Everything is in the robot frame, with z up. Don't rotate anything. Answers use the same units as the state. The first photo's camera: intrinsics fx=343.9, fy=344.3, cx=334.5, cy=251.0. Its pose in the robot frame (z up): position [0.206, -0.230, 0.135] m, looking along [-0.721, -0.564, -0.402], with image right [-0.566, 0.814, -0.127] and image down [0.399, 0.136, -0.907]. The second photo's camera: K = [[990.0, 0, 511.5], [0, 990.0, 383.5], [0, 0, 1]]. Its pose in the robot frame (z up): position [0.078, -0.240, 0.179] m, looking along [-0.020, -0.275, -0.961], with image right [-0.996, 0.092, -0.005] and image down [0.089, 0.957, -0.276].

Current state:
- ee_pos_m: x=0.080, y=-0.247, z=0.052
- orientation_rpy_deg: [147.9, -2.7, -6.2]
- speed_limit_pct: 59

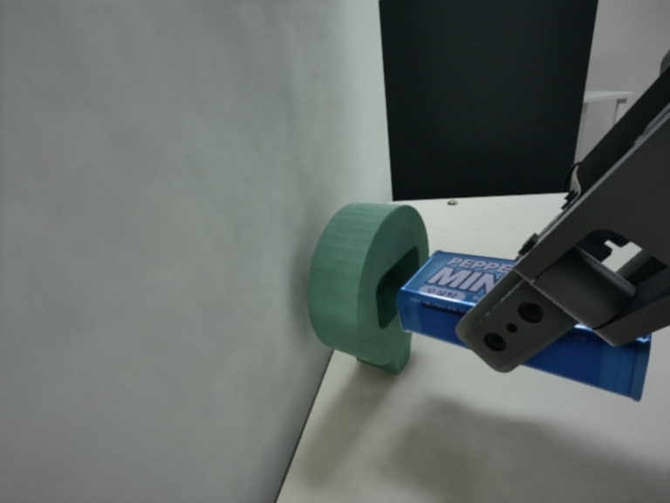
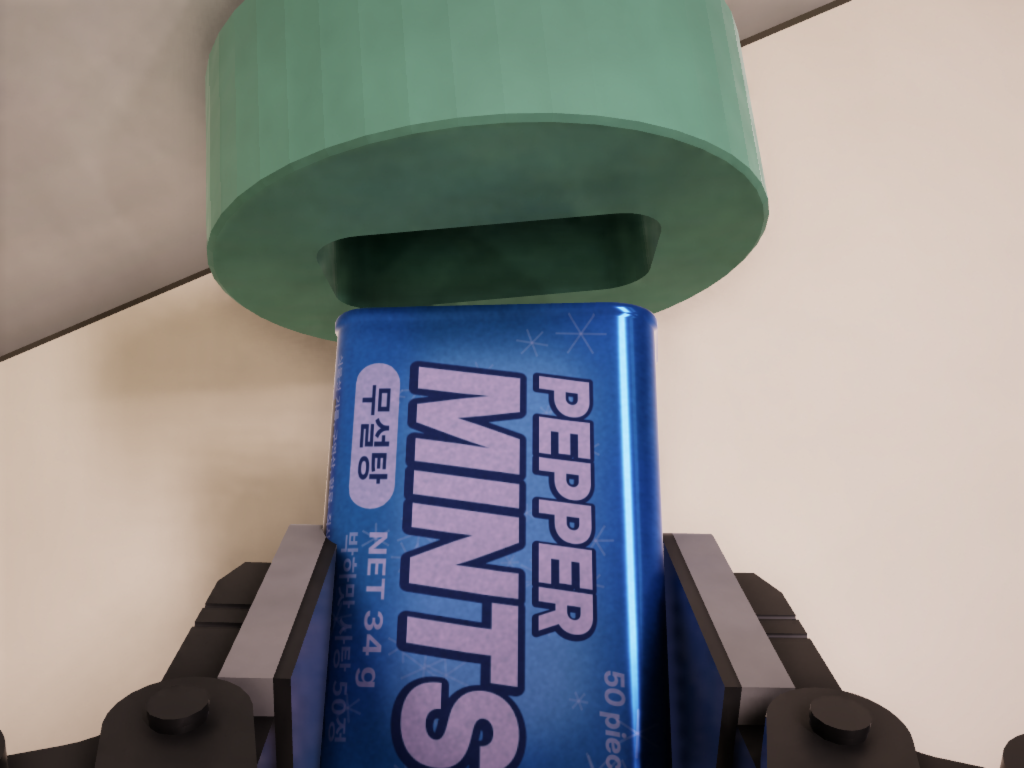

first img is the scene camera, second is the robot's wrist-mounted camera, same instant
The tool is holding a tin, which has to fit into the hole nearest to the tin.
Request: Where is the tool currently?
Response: x=0.080, y=-0.247, z=0.052
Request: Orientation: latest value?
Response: [147.9, -2.7, -6.2]
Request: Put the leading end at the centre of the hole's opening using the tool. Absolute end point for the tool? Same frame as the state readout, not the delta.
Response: x=0.080, y=-0.258, z=0.052
